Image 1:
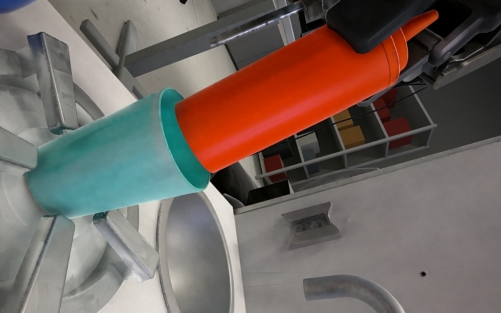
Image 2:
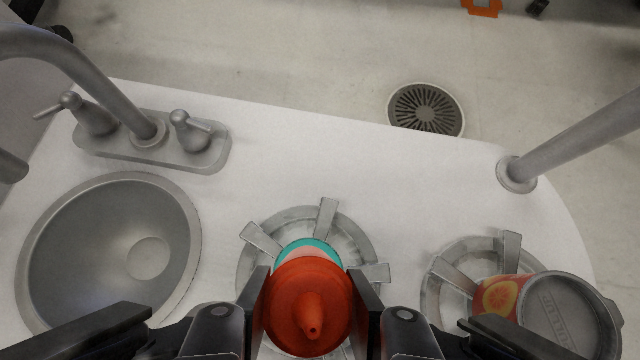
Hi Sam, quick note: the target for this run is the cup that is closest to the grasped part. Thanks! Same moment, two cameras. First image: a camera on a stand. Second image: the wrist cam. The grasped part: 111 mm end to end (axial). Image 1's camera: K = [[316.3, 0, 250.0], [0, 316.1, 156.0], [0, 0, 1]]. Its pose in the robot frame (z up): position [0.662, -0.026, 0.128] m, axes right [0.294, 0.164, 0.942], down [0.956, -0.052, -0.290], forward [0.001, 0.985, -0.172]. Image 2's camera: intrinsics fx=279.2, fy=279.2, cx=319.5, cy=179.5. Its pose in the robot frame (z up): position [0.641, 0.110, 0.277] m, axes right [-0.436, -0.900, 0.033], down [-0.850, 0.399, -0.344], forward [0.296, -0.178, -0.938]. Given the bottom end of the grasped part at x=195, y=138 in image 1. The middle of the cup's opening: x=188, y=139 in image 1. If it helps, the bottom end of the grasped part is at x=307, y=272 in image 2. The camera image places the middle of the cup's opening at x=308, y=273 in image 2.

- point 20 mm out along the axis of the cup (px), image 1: x=229, y=125
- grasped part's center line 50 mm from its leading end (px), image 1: x=298, y=86
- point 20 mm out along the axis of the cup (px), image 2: x=308, y=272
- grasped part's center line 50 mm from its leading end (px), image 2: x=307, y=287
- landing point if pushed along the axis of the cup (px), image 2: x=307, y=272
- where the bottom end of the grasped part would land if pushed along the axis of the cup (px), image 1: x=188, y=140
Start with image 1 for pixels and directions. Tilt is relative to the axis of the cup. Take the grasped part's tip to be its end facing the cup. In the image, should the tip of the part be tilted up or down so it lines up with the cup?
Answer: up
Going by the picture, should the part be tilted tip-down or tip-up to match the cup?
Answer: tip-up
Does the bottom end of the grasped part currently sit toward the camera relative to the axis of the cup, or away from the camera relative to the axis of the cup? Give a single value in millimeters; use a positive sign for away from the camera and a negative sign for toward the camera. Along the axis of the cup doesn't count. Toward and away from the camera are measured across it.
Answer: 0.4
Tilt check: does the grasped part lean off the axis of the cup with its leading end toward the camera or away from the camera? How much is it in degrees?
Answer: toward, 4 degrees
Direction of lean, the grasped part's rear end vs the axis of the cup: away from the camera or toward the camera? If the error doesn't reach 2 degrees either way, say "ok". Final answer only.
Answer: away
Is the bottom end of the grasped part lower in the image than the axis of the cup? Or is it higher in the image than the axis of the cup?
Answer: lower
